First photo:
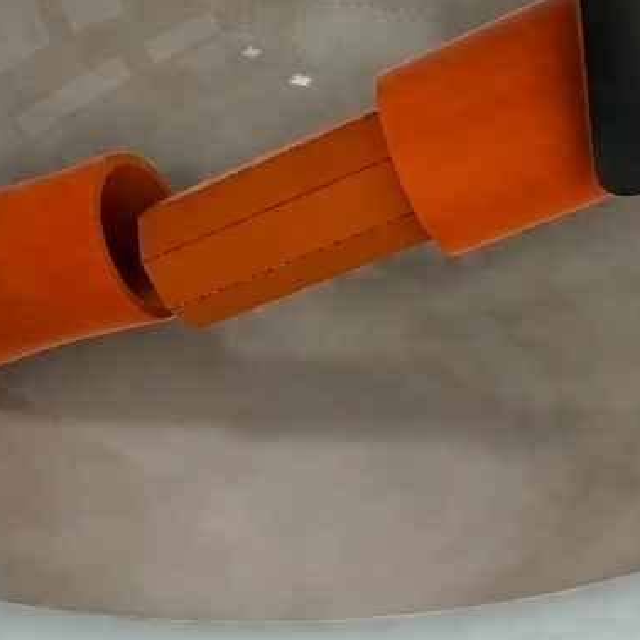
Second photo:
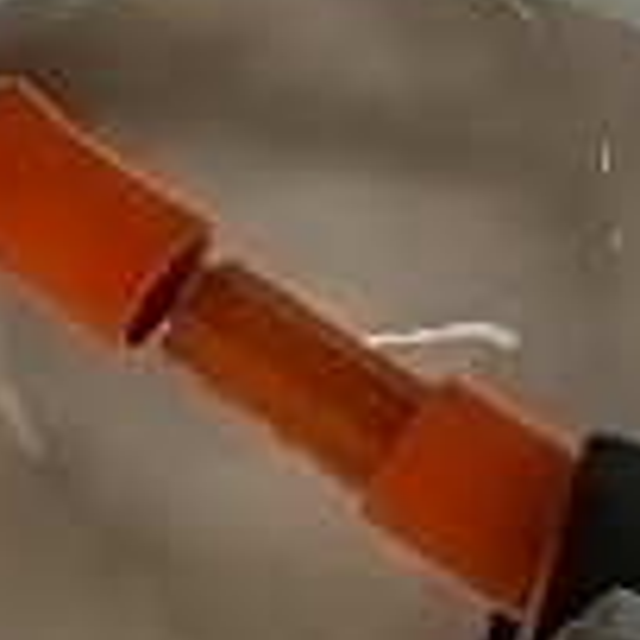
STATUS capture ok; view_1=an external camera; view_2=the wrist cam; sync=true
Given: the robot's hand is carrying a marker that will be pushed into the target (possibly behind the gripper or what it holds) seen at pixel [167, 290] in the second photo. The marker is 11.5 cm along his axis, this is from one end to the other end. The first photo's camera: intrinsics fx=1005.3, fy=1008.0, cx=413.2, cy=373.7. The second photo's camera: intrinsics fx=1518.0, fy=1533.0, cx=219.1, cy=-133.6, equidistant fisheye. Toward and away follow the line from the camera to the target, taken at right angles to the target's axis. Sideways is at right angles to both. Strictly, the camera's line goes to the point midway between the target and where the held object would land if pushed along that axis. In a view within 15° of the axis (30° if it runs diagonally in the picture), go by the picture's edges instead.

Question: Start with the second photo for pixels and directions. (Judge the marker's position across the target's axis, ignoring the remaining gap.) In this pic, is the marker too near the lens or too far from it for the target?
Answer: Too far
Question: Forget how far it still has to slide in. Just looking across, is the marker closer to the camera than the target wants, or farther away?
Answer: farther away
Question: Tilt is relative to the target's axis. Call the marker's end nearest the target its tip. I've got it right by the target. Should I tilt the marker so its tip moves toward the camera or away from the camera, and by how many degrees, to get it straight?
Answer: Tip toward the camera, 7°
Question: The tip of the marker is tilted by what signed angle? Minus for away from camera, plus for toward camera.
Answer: -7°
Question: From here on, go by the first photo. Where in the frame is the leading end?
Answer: [179, 265]
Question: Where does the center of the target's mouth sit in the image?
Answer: [146, 236]
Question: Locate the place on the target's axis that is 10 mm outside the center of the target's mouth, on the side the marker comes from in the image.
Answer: [232, 212]
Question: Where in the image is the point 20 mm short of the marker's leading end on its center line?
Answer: [353, 192]
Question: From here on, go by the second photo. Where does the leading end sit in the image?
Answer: [198, 311]
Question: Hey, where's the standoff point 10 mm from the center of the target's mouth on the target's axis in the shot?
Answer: [246, 342]
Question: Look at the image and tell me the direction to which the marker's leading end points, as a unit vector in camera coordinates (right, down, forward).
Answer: [-0.79, -0.43, 0.44]
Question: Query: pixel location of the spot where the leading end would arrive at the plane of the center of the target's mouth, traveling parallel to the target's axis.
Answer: [173, 294]
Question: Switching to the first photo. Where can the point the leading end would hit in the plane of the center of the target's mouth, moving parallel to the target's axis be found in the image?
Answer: [152, 272]
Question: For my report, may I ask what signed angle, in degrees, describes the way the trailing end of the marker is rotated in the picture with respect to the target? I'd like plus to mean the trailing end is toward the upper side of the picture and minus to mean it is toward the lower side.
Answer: +7°
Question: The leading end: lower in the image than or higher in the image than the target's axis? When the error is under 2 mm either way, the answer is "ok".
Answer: Lower
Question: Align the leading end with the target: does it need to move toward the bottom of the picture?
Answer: No
